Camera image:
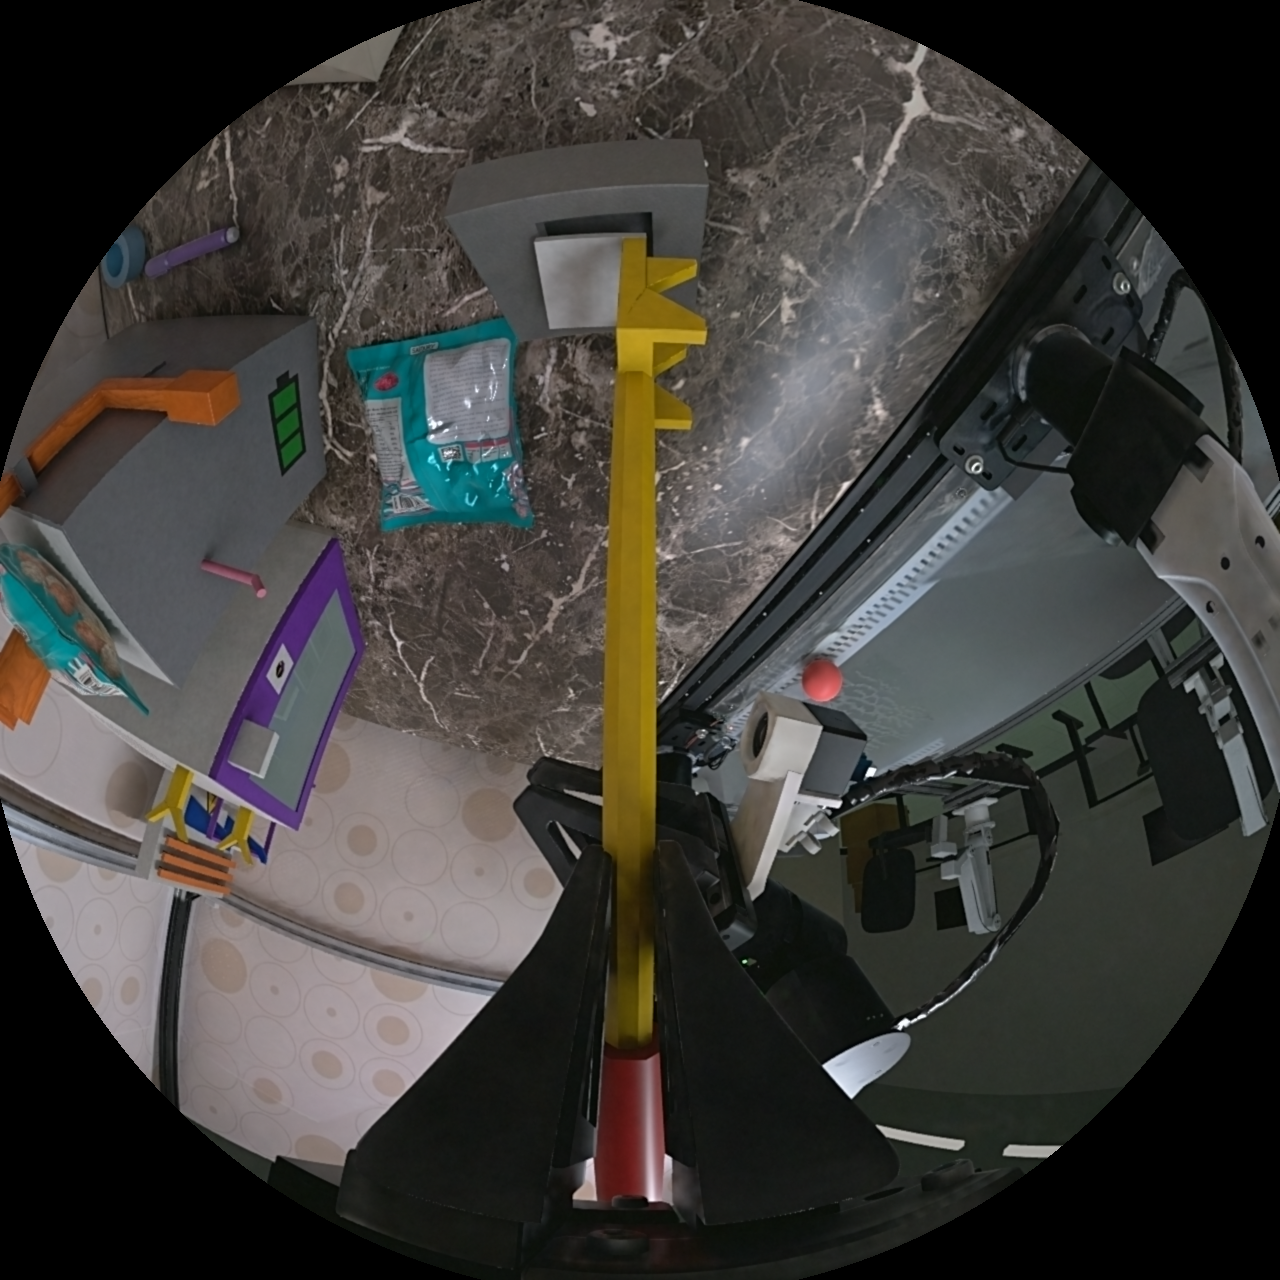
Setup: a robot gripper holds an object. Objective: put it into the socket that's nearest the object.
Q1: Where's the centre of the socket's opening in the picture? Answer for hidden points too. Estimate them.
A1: (600, 254)
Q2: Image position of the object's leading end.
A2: (593, 280)
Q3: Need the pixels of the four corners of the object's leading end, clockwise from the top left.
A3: (535, 237), (646, 232), (643, 321), (550, 323)
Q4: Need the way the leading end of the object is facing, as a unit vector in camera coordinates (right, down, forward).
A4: [0.01, -0.98, 0.22]
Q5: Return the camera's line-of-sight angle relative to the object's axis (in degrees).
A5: 32 degrees
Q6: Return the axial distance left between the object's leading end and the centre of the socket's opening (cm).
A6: 1.02 cm
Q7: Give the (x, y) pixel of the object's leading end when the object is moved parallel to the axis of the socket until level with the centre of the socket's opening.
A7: (594, 262)
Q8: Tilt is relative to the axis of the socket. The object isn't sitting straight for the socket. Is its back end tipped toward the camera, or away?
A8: Toward
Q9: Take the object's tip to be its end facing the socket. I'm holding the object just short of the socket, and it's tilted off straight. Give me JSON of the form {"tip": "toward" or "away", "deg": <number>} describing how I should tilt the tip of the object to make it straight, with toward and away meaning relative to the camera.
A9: {"tip": "toward", "deg": 19}
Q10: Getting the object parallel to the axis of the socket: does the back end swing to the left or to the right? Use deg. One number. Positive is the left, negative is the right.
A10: -3
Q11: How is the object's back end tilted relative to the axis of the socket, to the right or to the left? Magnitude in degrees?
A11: Left, 3 degrees
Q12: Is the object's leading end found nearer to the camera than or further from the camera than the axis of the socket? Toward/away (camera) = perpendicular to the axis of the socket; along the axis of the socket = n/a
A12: Further
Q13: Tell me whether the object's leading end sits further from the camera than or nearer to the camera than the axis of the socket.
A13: Further
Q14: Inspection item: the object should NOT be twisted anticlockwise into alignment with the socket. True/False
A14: False
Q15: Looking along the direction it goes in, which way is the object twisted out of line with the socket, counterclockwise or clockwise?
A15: It's twisted 3° clockwise out of line.
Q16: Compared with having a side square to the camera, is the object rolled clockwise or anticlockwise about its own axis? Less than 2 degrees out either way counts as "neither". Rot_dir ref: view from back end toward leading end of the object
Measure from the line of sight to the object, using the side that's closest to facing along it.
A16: Anticlockwise
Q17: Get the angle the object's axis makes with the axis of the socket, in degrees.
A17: 19 degrees
